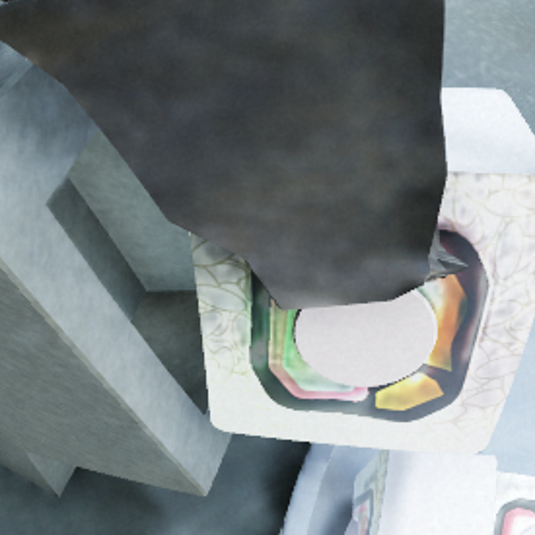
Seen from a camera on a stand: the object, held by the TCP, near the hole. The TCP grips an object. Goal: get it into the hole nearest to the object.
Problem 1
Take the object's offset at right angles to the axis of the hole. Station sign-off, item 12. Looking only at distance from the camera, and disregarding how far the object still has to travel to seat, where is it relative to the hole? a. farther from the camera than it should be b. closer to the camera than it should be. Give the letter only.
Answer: a
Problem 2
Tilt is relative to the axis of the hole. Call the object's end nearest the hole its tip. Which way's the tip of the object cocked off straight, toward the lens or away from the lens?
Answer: Toward
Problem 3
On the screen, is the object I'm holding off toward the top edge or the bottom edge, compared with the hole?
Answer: bottom
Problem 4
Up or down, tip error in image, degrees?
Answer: Up 6°
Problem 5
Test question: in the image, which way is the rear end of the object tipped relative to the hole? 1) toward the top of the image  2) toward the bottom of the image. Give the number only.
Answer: 2
